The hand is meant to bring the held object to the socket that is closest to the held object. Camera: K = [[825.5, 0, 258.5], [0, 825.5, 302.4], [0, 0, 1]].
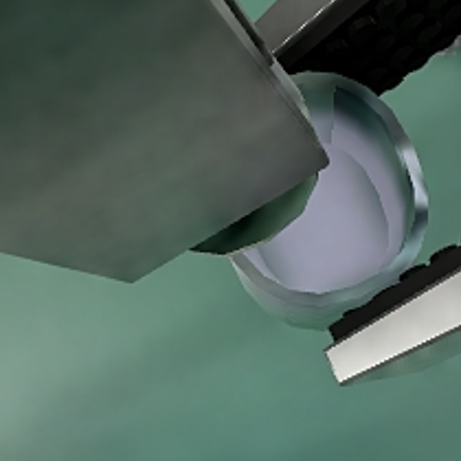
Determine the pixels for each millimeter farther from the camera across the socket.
8.6

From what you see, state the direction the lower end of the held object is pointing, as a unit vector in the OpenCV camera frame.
[0.29, 0.13, 0.95]

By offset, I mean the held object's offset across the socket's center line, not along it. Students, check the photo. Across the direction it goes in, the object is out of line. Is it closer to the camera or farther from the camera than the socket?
Farther

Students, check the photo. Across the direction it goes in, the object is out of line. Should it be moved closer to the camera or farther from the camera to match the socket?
Closer

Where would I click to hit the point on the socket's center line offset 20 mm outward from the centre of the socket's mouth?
(308, 91)

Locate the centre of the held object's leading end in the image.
(217, 144)

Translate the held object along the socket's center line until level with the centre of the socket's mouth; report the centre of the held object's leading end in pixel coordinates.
(223, 164)

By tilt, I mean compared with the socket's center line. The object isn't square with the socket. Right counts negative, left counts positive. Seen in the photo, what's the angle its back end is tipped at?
13°

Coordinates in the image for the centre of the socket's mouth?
(314, 184)
